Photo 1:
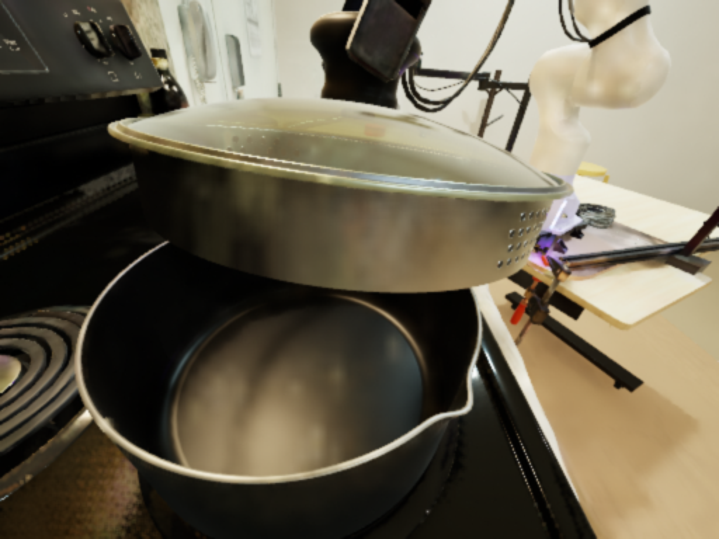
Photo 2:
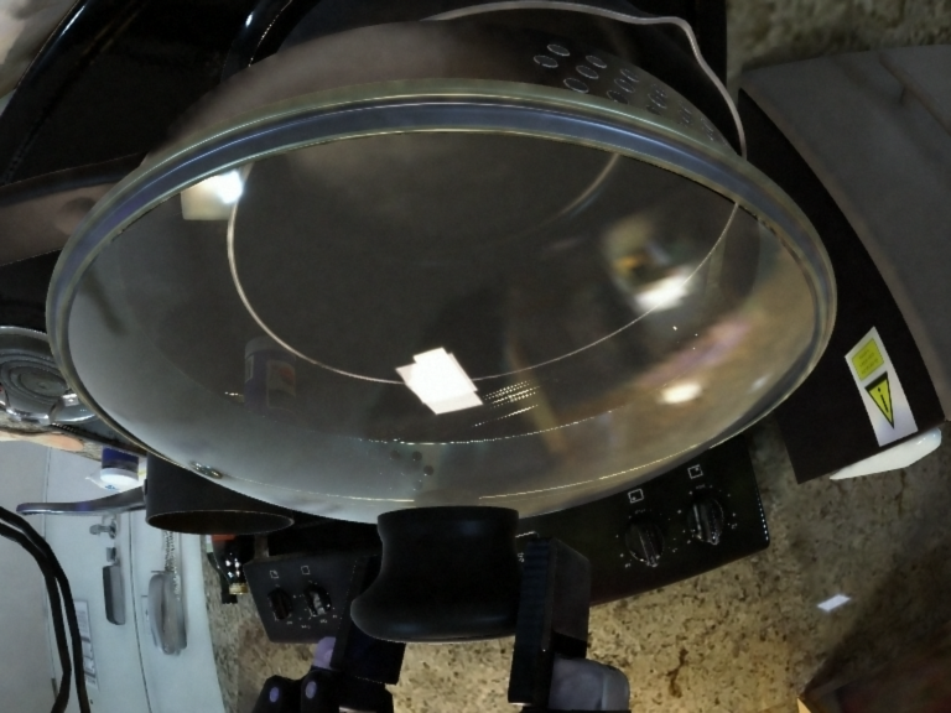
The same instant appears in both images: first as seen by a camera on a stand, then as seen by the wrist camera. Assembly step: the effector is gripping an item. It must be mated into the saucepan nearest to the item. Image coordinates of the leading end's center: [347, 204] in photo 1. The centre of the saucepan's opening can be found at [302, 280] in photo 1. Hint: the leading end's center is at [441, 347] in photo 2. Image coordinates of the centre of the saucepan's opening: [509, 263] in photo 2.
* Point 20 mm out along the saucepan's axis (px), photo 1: [300, 251]
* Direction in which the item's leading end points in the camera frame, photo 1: [-0.13, 0.89, 0.44]
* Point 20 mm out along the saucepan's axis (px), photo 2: [523, 305]
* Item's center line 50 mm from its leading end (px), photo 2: [447, 511]
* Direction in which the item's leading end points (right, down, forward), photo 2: [-0.06, -0.88, 0.47]
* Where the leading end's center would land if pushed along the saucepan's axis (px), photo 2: [423, 254]
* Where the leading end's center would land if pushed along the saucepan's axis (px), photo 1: [345, 259]
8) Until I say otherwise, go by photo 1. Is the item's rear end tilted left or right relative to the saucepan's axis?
Right
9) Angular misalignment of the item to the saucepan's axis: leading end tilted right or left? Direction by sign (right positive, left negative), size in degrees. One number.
-4
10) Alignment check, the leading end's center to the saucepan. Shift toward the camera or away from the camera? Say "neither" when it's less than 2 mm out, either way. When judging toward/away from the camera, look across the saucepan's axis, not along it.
Toward
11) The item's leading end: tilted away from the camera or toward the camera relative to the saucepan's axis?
Toward
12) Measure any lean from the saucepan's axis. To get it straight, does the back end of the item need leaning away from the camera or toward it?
Toward the camera
